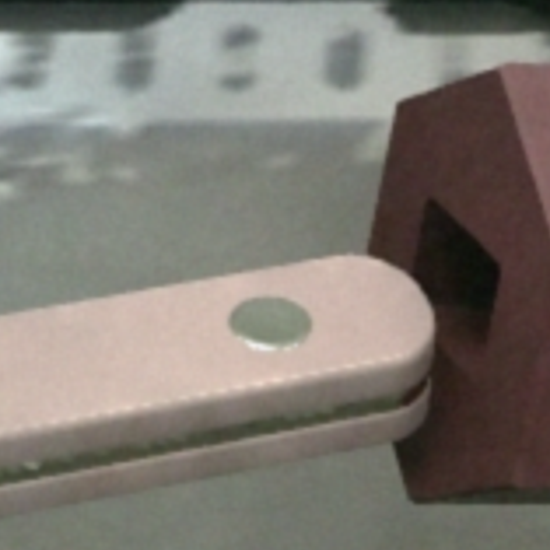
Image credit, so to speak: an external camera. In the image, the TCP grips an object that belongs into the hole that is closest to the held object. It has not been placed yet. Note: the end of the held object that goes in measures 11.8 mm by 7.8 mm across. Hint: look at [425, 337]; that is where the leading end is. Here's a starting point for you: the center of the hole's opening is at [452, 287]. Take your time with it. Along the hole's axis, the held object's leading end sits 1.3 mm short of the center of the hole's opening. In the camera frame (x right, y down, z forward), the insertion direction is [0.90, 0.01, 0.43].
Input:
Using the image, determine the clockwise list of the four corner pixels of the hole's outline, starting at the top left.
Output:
[428, 191], [502, 265], [477, 386], [404, 308]
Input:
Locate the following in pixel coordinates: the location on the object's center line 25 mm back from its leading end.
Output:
[71, 401]
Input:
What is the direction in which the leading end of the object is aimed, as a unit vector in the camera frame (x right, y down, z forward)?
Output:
[0.93, -0.17, 0.33]
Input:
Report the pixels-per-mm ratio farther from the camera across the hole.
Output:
6.4
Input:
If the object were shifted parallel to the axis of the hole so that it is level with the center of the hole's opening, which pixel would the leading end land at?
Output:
[442, 338]
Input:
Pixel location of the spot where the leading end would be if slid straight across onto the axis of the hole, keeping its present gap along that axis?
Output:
[435, 287]
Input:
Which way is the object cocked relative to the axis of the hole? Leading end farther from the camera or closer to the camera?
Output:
closer
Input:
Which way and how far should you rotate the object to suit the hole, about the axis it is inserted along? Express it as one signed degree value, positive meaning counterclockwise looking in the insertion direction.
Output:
+15°
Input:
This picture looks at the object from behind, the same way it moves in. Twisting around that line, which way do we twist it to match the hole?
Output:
Counterclockwise.
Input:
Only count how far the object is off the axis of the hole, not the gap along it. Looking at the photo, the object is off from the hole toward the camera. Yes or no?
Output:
No
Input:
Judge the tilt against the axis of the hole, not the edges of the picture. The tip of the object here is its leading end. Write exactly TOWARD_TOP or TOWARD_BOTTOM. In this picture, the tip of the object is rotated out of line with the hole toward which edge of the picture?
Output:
TOWARD_TOP
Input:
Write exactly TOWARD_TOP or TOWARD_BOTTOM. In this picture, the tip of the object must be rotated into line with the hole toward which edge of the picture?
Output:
TOWARD_BOTTOM
